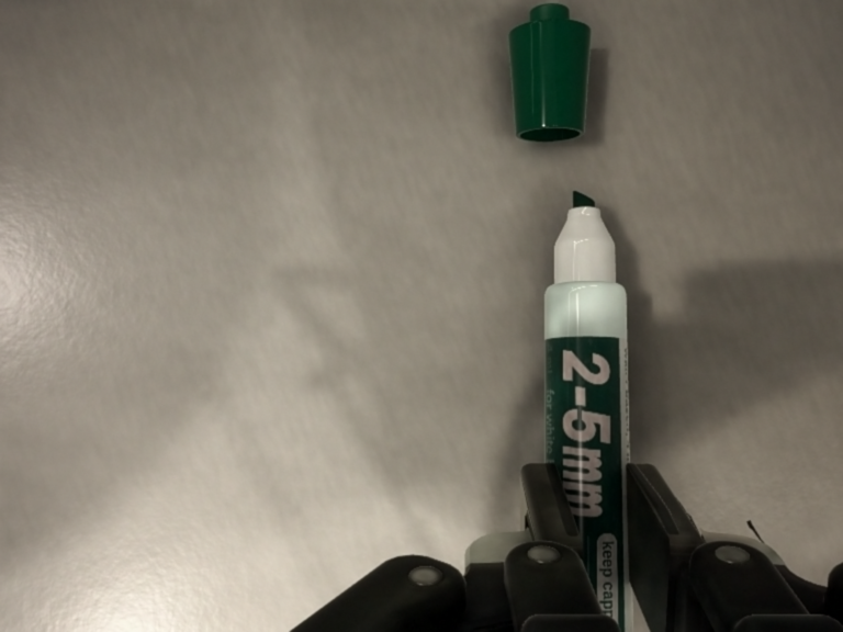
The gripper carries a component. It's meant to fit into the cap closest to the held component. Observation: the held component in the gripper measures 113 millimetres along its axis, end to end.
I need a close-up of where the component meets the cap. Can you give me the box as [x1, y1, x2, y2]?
[460, 90, 710, 340]
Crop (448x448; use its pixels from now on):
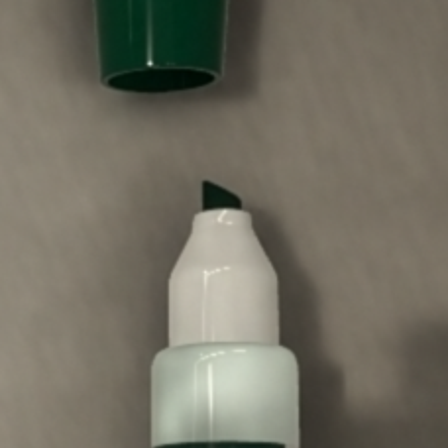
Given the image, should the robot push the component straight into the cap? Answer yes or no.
No. Swing the component's tail end 7.5° to the far side, pivoting on its leading end. Shift the component 6 mm left and 3 mm to the far side. Then slide it straight in.
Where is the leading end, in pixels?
(213, 179)
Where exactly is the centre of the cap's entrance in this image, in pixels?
(160, 80)
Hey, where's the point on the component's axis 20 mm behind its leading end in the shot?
(215, 339)
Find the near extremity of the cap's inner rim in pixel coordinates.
(159, 68)
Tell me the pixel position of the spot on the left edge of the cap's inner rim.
(107, 82)
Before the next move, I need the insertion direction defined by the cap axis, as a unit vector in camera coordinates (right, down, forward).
[-0.01, -1.00, 0.00]
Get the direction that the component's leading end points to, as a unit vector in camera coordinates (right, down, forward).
[0.01, -0.99, 0.13]
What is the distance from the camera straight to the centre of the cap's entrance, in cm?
18.9 cm
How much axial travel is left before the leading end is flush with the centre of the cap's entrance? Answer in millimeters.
13 mm
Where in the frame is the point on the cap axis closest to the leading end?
(161, 185)
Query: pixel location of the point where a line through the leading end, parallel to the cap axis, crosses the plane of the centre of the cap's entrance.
(213, 72)
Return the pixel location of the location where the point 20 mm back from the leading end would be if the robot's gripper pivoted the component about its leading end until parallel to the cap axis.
(214, 341)
